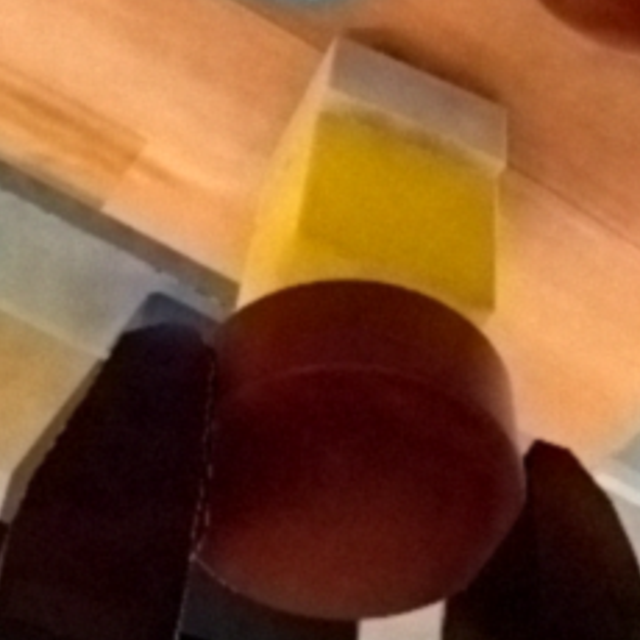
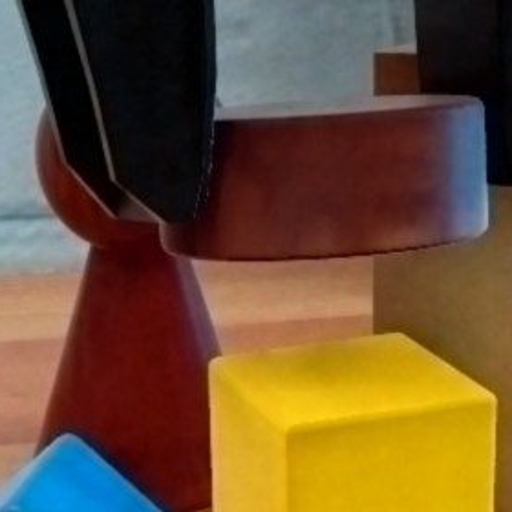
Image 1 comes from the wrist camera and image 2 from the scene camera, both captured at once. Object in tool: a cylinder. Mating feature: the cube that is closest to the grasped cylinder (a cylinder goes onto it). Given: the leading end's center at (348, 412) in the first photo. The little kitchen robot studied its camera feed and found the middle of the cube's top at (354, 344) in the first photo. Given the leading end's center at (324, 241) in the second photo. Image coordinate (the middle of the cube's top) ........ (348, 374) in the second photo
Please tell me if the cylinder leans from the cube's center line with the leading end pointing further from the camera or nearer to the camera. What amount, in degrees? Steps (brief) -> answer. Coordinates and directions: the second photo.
If it were straight, the cylinder would be seen about 75° from end-on
It's seen about 84° from end-on
Its back end leans 84 - 75 = 9° further from the camera, so its leading end points nearer to the camera
=> 9° nearer
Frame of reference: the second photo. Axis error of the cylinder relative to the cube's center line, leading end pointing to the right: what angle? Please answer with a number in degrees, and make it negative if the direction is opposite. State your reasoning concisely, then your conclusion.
Leading end at (324, 241)
10 mm back along its center line: (319, 160)
If it were straight, that would be at (324, 162)
The difference has a component of 4.2 px to the left
At about 8.1 px/mm, that's 4.2 / 8.1 = 0.5 mm
Its back end leans asin(0.5 / 10) = 3° that way, so its leading end points to the right
=> 3
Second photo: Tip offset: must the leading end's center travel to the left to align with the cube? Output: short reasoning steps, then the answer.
Leading end at (324, 241), cube at (348, 374)
Gap along the axis ≈ 16.3 mm
Pushed straight on, it lands at (325, 364)
Its miss has a component of 23.1 px to the left
Scale that way ≈ 7.85 px/mm
Offset = 23.1 / 7.85 = 2.9 mm
=> no
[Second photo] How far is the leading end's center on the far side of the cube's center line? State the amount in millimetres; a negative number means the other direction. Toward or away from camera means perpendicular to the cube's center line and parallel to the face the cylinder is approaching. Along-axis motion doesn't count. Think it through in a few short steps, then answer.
The second photo: leading end at (324, 241), cube at (348, 374)
The first photo: leading end at (348, 412), cube at (354, 344)
Let g be the gap along the axis, d the offset away from the second photo's camera, and s the offset to the right in the second photo
s ≈ -2.9 mm
In the second photo it looks 16.6 mm out along the axis: 0.95 g + 0.32 d = 16.6
In the first photo it looks 8.3 mm out along the axis: 0.72 g - 0.52 d + 0.46 s = 8.3
Solving: g = 16.2 mm, d = 3.9 mm
=> 3.9
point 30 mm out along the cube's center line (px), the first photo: (331, 525)
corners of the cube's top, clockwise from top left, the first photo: (295, 234), (499, 313), (405, 439), (219, 373)
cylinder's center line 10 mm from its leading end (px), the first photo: (346, 467)
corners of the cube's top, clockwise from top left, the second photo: (204, 355), (403, 328), (500, 393), (284, 426)
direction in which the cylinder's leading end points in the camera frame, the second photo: [0.06, 0.97, 0.25]
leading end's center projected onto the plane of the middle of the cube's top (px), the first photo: (359, 319)
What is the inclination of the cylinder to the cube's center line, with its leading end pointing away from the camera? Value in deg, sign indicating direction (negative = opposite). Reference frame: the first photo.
8
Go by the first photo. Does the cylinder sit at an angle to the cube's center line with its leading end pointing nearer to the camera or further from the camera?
further
